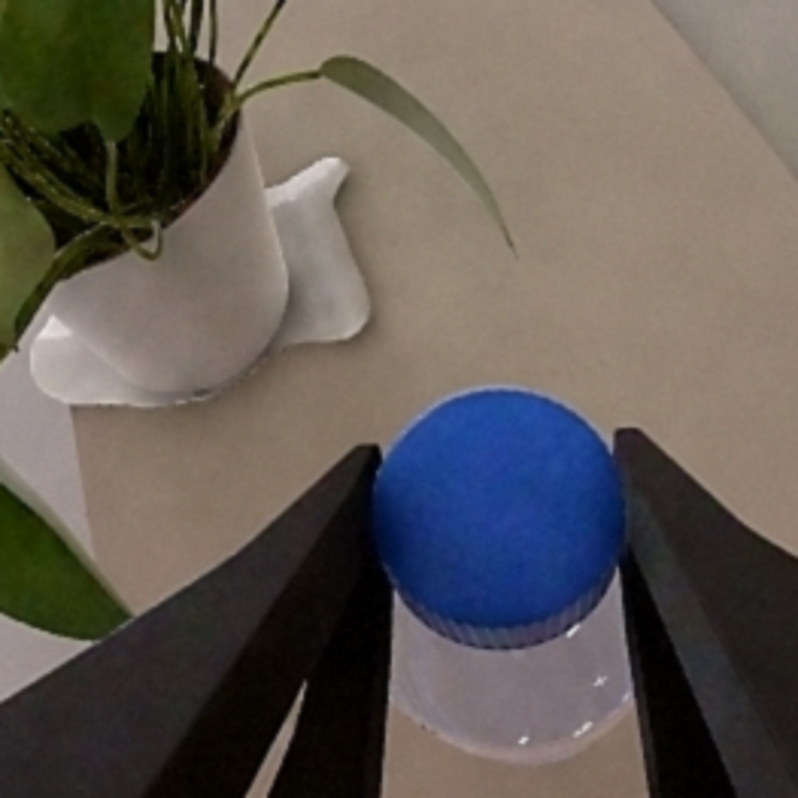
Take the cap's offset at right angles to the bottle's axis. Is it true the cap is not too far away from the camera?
Yes
